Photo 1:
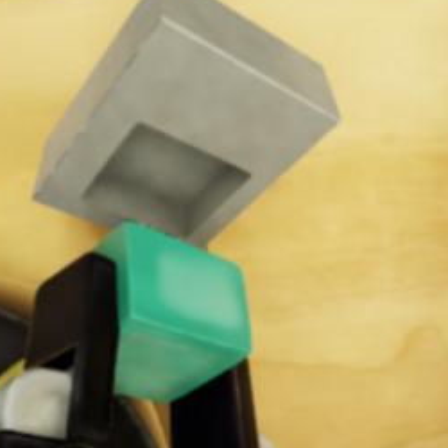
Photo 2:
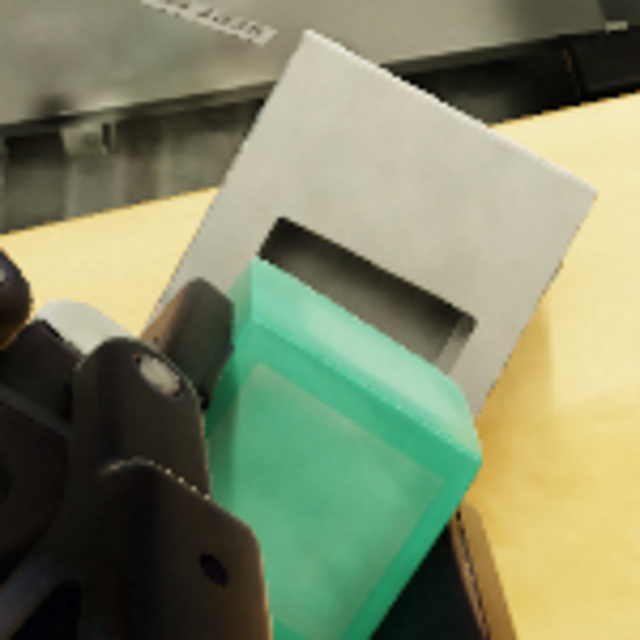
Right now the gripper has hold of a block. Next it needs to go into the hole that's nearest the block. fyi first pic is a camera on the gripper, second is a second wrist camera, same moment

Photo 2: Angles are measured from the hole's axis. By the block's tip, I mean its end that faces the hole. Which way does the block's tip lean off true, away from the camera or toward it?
Toward
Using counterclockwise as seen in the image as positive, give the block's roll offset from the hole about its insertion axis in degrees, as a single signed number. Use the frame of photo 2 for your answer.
-6
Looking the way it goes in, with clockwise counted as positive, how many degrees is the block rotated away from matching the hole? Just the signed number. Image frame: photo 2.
+6
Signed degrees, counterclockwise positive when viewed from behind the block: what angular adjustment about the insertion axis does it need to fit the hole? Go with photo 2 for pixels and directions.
+6
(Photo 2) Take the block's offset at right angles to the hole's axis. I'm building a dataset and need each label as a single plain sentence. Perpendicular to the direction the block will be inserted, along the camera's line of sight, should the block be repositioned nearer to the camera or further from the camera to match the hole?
It should be repositioned further from the camera.
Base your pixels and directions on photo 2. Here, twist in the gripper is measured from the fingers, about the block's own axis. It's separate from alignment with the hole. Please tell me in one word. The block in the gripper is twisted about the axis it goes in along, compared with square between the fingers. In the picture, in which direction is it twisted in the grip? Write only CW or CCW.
CCW
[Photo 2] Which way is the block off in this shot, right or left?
It's off to the left.
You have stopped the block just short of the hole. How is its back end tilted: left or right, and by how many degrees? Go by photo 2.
Right, 2°
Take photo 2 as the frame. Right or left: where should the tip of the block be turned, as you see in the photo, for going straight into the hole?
right
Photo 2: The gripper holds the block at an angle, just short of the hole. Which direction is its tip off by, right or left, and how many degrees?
Left, 2 degrees
